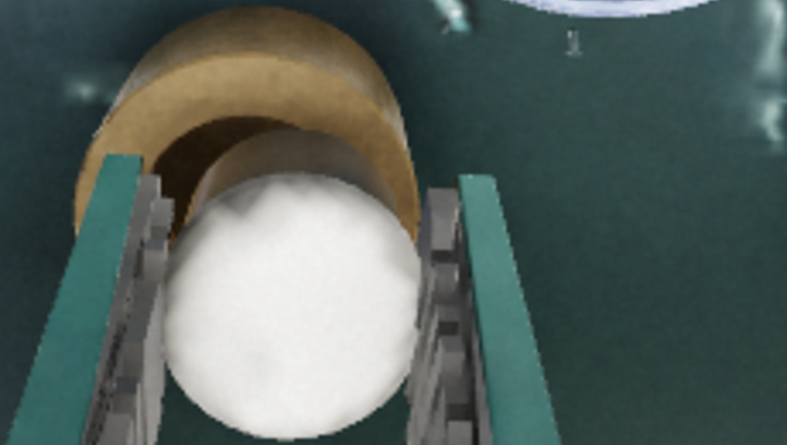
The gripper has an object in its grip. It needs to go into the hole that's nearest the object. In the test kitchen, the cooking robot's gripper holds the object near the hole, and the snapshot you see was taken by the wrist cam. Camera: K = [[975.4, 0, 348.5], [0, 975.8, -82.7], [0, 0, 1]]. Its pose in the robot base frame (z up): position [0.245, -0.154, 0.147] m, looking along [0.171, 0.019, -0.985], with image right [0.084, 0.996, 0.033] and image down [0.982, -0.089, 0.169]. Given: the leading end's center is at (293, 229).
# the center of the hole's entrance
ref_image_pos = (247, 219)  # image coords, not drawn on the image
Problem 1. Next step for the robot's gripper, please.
Swing the object's rear end 4 degrees away from the camera, pivoting on its leading end. Move the object 6.2 mm left and 0.8 mm away from the camera. Then slide it straight in.

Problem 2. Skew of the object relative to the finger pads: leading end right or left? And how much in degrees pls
0 degrees

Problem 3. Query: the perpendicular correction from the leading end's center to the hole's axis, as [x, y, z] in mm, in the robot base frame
[-0.4, -6.2, 0.0]

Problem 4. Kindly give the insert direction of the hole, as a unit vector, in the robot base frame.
[0.00, 0.00, -1.00]

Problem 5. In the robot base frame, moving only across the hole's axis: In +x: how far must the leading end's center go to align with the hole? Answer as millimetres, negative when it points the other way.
-0.4

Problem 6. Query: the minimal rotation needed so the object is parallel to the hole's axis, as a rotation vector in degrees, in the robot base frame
[2, 4, 0]
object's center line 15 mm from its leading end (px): (292, 283)
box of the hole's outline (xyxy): [137, 115, 357, 320]
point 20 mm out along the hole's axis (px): (235, 303)
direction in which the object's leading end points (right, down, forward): [-0.05, -0.09, 0.99]
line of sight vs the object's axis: 23 degrees
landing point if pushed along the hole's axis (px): (293, 218)
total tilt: 5 degrees
